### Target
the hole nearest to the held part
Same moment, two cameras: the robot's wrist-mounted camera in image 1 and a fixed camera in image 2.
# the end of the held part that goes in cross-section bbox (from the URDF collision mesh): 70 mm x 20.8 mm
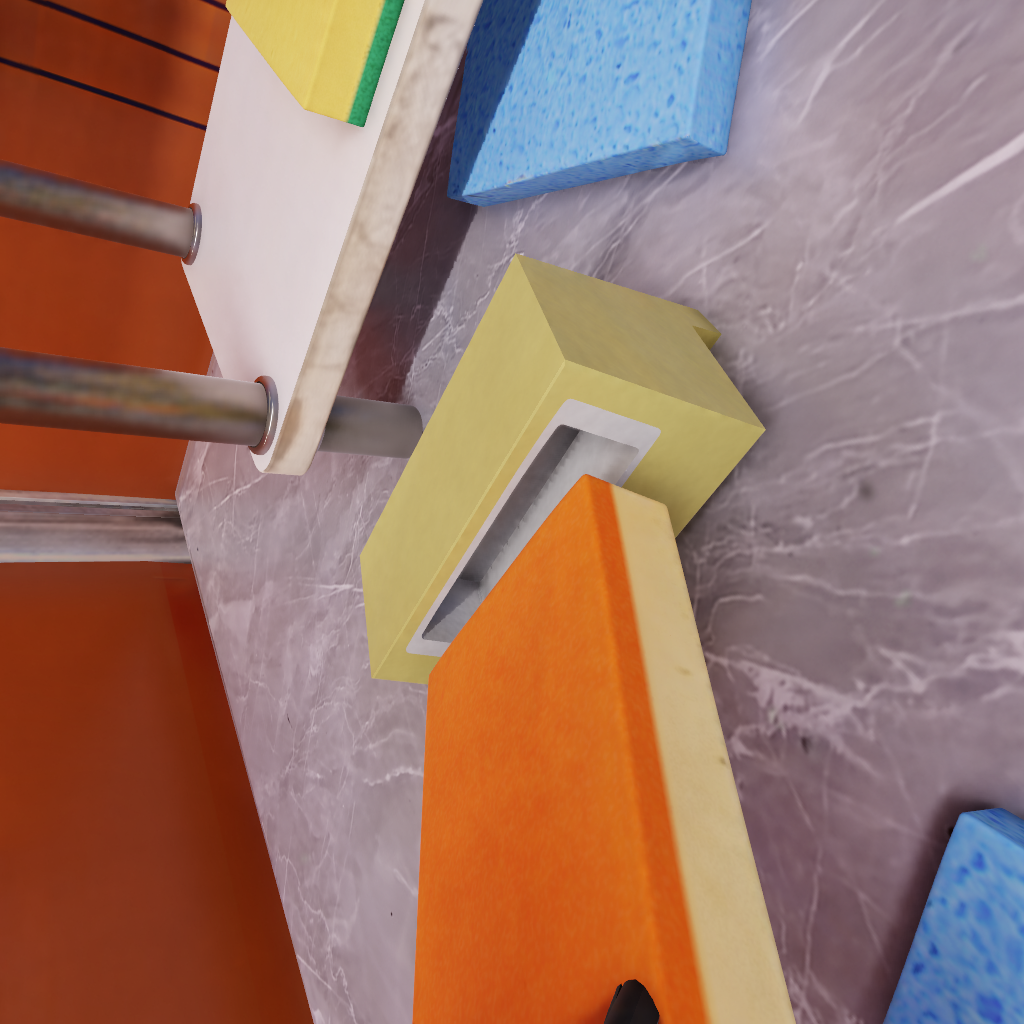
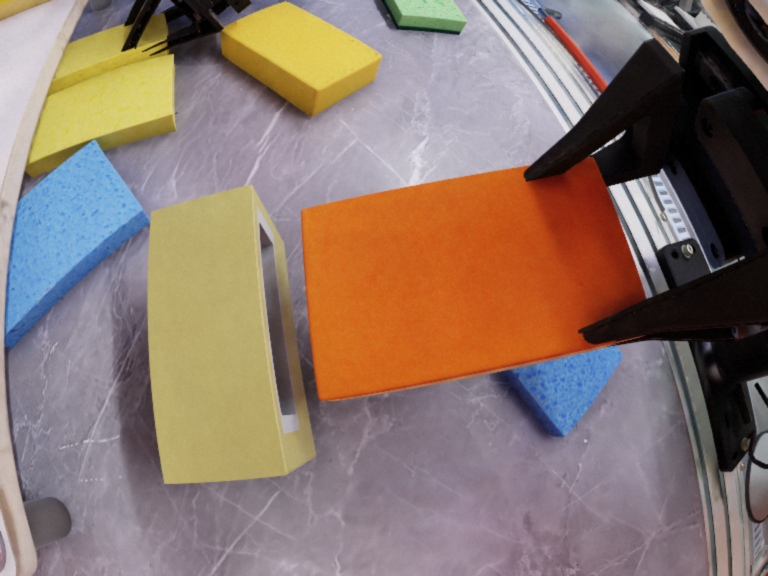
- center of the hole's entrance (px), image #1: (521, 551)
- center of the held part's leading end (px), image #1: (536, 594)
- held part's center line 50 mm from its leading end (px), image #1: (555, 819)
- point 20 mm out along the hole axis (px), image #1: (541, 618)
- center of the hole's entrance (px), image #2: (275, 318)
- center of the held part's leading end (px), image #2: (313, 304)
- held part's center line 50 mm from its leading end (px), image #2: (451, 279)
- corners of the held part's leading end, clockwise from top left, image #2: (298, 208), (315, 231), (332, 401), (314, 400)
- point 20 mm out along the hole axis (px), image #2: (327, 308)
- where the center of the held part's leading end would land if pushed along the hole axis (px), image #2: (273, 312)
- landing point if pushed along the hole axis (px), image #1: (521, 544)
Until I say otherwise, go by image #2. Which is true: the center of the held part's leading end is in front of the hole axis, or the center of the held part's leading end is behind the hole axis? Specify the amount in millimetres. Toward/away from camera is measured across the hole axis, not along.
in front, 0.5 mm
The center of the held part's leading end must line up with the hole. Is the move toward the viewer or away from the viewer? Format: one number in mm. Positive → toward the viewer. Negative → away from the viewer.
-0.5
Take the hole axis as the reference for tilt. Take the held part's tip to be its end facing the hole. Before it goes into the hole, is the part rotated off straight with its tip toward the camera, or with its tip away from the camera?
It's rotated with its tip away from the camera.
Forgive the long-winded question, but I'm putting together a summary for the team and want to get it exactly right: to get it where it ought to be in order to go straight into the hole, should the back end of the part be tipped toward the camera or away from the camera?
Away
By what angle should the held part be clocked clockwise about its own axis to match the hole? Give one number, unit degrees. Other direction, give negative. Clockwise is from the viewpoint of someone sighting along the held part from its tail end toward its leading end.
-1
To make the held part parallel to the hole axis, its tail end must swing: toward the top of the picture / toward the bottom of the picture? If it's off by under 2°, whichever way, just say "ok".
ok
